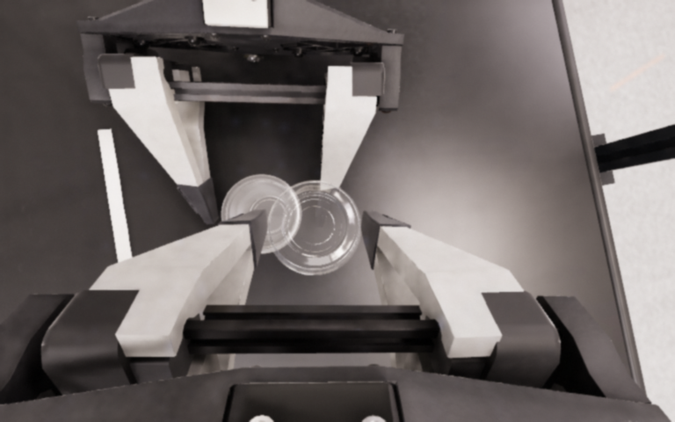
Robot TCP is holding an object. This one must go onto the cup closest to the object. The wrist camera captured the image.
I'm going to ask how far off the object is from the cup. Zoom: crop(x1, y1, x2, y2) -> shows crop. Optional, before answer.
crop(140, 90, 440, 390)
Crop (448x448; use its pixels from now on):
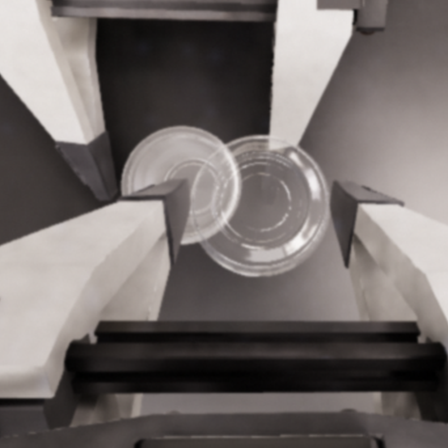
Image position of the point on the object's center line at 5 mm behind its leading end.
(260, 201)
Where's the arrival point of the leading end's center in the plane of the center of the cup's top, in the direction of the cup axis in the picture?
(260, 204)
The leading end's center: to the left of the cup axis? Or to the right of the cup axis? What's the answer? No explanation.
Right
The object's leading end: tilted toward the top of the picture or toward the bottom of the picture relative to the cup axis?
Down
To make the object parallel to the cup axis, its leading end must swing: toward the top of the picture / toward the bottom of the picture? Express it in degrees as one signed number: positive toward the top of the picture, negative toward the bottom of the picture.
+10
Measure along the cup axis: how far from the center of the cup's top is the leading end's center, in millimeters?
Unclear when looking along the axis: probably 6 to 26 mm. A side view would settle it.
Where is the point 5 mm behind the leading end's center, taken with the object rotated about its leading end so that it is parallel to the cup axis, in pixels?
(260, 203)
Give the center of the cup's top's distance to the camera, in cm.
19.1 cm
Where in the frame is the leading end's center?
(260, 203)
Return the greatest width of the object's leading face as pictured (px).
142 px
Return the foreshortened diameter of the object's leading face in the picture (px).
140 px
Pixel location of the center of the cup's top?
(181, 184)
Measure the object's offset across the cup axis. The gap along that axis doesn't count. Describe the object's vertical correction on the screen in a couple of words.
Move it up
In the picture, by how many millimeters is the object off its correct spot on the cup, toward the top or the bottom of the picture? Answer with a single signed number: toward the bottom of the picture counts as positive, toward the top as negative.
+7 mm
